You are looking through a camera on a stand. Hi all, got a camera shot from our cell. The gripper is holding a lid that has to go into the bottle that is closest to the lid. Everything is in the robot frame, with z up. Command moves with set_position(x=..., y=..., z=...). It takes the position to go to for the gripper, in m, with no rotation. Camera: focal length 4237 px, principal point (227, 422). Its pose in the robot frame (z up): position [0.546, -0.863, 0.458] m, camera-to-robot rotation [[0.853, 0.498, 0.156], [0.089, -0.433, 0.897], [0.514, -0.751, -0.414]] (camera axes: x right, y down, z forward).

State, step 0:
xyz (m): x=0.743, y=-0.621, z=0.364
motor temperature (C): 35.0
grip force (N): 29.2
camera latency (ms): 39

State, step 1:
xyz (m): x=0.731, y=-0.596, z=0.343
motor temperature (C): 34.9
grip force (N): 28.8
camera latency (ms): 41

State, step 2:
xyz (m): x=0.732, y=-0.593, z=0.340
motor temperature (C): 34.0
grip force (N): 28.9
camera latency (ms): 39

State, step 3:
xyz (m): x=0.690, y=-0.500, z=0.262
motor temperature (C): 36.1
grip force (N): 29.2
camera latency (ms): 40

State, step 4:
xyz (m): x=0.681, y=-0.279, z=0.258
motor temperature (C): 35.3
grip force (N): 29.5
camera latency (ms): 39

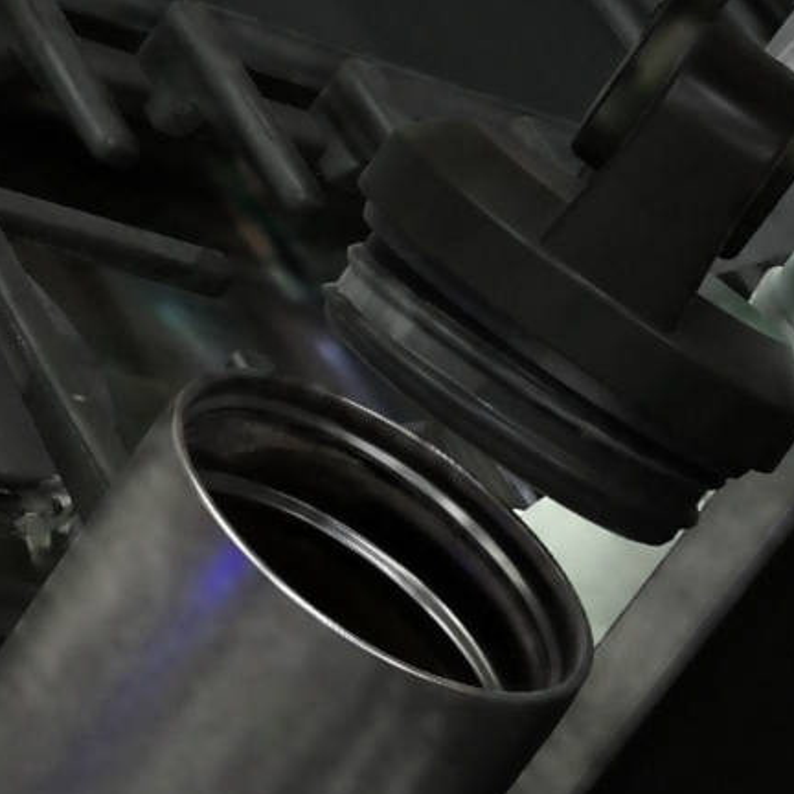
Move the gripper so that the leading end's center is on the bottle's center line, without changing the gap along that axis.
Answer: set_position(x=0.675, y=-0.286, z=0.258)
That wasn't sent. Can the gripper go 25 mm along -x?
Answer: set_position(x=0.656, y=-0.279, z=0.258)
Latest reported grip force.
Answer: 29.5 N
